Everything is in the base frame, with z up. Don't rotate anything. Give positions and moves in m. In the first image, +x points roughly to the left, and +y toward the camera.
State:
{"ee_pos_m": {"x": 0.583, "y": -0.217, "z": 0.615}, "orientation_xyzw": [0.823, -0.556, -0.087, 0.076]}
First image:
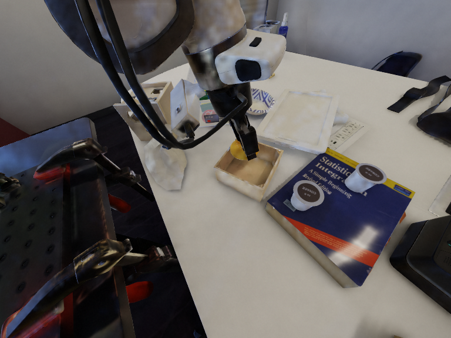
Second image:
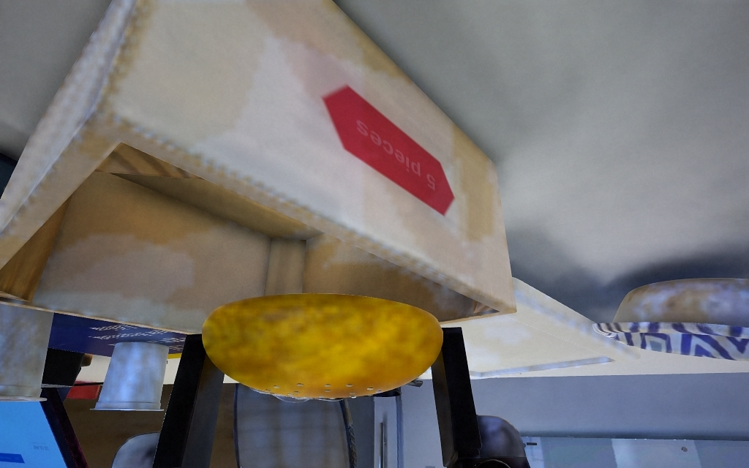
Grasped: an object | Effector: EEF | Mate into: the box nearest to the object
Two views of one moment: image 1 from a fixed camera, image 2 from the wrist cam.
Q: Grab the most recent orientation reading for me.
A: [0.823, -0.556, -0.087, 0.076]
